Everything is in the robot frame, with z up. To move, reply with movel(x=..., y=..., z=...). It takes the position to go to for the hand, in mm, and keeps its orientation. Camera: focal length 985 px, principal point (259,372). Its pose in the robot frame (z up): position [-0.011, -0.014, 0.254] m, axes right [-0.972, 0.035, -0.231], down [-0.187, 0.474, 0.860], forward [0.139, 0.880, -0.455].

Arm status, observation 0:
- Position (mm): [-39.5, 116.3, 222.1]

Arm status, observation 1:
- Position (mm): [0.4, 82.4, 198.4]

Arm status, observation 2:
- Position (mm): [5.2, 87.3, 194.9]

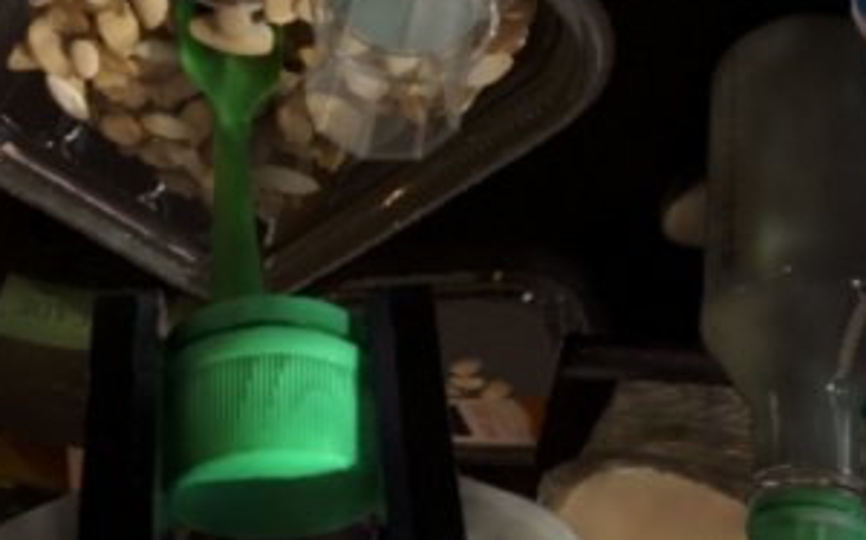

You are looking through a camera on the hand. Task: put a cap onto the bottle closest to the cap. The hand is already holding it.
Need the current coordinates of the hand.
[5.2, 87.3, 194.9]
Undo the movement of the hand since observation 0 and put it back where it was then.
movel(x=-39.5, y=116.3, z=222.1)
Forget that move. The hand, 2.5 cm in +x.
movel(x=30.2, y=87.3, z=194.9)
